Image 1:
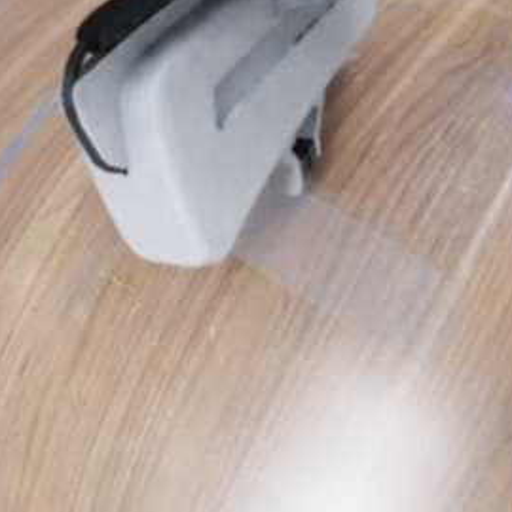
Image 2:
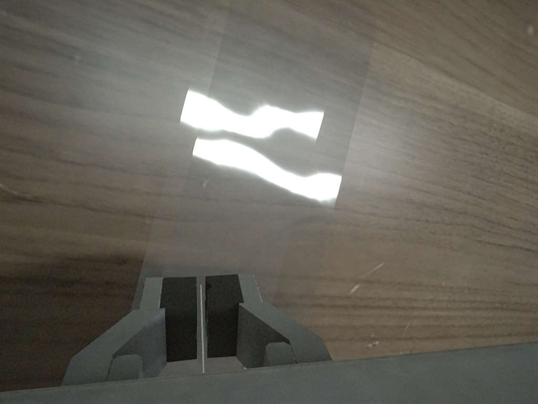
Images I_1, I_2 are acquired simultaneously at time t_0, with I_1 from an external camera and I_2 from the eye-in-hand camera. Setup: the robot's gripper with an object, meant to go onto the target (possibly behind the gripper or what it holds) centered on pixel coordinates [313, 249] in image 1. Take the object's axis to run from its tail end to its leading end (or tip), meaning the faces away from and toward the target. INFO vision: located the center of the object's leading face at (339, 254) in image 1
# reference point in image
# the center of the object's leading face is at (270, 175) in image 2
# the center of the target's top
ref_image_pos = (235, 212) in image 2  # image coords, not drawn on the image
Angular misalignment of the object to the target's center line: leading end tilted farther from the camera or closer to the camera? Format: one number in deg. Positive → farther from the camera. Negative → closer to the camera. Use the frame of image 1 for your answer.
1
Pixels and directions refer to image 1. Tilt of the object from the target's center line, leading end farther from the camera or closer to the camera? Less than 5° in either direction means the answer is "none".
none
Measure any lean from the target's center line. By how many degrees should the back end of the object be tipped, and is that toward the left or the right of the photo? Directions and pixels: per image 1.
4°, toward the left.
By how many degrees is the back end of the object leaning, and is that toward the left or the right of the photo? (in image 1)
4°, toward the right.
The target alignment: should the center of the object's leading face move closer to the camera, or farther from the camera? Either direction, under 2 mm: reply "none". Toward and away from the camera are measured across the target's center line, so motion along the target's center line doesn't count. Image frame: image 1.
Farther
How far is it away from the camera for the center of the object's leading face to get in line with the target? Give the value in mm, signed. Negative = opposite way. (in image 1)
11.0
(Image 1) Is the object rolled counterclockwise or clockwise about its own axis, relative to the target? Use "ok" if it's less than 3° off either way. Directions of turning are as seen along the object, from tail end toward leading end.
ok
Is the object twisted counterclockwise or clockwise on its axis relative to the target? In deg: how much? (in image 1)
Clockwise, 1°
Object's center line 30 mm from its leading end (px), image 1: (347, 231)
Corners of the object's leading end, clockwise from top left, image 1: (263, 149), (476, 286), (428, 373), (198, 225)
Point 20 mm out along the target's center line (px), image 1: (313, 235)
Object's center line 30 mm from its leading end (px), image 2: (309, 173)
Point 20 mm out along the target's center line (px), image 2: (251, 220)
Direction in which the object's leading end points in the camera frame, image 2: [-0.39, -0.05, 0.92]
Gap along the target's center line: 21.1 mm
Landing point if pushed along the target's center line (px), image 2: (251, 172)
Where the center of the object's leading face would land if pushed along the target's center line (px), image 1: (337, 268)
